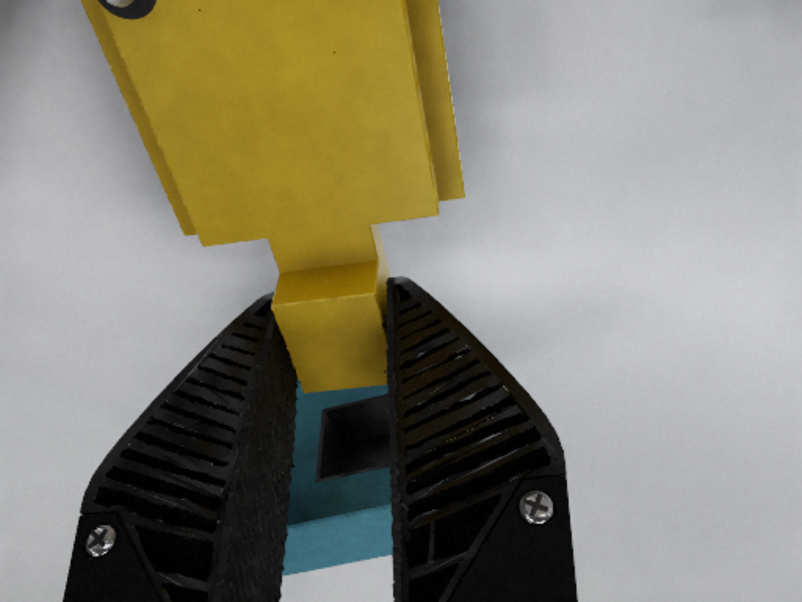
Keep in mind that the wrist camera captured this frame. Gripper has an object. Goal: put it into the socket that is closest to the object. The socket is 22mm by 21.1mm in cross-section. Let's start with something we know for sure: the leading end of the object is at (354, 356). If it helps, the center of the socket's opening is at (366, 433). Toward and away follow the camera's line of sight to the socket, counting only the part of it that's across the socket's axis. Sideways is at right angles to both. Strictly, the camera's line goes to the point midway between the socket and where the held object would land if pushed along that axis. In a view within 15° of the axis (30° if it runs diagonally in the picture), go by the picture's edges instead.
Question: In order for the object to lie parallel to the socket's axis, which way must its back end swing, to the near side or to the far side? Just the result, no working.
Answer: far side

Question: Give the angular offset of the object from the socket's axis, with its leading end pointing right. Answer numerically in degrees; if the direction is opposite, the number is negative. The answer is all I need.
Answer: -6

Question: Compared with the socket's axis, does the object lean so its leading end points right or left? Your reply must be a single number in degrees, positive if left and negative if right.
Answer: 6

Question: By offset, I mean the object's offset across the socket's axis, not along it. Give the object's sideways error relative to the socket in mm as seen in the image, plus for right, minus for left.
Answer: +5.1 mm

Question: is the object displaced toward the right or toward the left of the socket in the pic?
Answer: toward the right

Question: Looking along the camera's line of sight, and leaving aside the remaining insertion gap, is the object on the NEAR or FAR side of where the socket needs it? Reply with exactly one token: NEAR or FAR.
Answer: NEAR
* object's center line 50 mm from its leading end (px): (291, 149)
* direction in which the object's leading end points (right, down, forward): [0.17, 0.76, 0.62]
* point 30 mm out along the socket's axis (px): (320, 341)

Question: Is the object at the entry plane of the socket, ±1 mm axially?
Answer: no
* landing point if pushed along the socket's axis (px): (388, 429)
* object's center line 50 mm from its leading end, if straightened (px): (258, 153)
